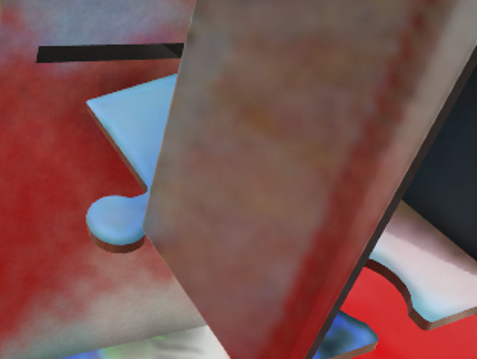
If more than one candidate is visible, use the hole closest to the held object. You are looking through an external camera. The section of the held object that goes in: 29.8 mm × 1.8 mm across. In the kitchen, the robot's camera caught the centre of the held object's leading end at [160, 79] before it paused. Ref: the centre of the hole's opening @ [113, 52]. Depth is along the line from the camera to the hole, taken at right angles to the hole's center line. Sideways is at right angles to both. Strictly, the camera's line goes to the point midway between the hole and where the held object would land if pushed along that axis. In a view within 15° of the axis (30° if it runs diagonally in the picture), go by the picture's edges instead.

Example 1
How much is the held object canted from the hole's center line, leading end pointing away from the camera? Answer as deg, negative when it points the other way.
0
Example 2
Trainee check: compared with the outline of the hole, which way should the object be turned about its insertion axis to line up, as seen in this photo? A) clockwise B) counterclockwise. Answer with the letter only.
A
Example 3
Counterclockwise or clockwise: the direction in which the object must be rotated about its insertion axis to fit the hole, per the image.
clockwise
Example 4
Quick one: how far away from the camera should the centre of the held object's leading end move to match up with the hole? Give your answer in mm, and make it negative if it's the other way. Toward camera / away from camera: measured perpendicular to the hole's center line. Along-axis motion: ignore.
-6.1
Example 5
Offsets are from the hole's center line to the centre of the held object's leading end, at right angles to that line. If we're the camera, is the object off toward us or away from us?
away from us
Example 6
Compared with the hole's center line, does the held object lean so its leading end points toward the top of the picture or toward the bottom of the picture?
up
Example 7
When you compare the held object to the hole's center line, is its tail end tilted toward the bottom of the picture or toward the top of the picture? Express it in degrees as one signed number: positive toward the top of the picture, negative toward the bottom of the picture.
-5
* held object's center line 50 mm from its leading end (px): [395, 337]
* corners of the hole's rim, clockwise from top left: [38, 46], [185, 42], [180, 58], [35, 63]
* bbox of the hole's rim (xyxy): [35, 42, 185, 63]
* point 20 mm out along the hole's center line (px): [175, 109]
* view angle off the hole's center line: 41°
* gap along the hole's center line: 7.4 mm
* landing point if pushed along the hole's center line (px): [138, 60]
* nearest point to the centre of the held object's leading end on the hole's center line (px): [133, 71]
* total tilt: 5°
